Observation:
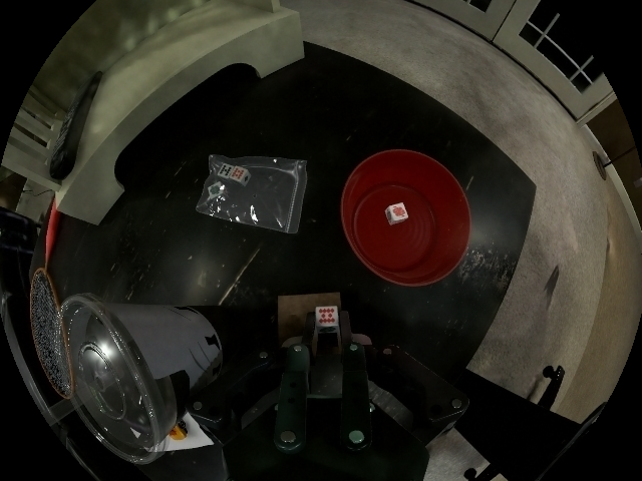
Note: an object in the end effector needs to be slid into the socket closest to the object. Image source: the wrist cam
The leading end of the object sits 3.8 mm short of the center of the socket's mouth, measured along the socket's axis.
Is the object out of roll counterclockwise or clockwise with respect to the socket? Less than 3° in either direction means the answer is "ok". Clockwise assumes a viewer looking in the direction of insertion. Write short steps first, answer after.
Across its leading end, its midline runs from [316, 324] to [337, 323]
Matched to the socket, that would run from [316, 324] to [337, 322]
So it's rolled about 1° clockwise
Final answer: ok
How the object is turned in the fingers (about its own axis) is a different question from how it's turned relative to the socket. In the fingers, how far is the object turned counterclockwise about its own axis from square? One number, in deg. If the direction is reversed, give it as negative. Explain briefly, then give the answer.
Across its leading end, its midline runs from [316, 324] to [337, 323]
Square in the fingers, that would run from [316, 323] to [337, 323]
So it's rolled about 2° counterclockwise
Final answer: 2
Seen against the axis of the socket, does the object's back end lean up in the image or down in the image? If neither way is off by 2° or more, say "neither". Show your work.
Leading end at [327, 323]
10 mm back along its center line: [327, 318]
If it were straight, that would be at [327, 322]
The difference has a component of 3.3 px up in the image
At about 1.34 px/mm, that's 3.3 / 1.34 = 2.5 mm
Its back end leans asin(2.5 / 10) = 14° that way, so its leading end points down in the image
Final answer: Up
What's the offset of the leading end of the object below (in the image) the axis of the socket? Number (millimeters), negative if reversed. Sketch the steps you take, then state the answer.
Leading end at [327, 323], socket at [326, 336]
Gap along the axis ≈ 3.8 mm
Pushed straight in, it lands at [327, 324]
Its miss has a component of 12.3 px up in the image
Scale that way ≈ 1.25 px/mm
Offset = 12.3 / 1.25 = 9.8 mm
Final answer: -9.8
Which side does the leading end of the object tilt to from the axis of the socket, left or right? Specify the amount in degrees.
0°
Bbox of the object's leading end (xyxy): [316, 313, 338, 333]
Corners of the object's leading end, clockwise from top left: [316, 314], [337, 313], [338, 332], [317, 333]
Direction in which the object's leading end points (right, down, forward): [0.04, 0.67, 0.74]
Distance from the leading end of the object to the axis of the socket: 9.9 mm
